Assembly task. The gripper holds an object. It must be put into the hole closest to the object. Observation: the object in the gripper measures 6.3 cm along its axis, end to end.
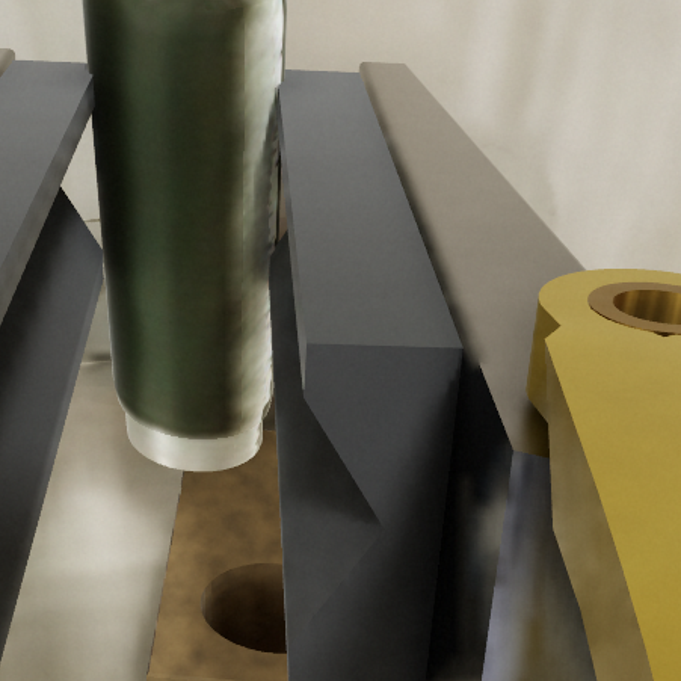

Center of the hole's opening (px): (272,607)
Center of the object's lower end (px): (194,434)
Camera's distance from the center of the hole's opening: 17.1 cm
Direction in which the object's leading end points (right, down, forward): [-0.04, 0.64, 0.76]
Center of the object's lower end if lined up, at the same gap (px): (277,472)
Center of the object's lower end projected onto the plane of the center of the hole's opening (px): (199,570)

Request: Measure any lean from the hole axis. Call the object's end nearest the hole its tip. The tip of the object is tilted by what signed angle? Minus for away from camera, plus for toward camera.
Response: +2°

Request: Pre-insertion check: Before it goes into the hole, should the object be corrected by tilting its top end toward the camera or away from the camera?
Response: Its top end should be tilted 2° toward the camera.

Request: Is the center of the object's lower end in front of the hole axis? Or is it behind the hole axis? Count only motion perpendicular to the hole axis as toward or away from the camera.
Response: Behind
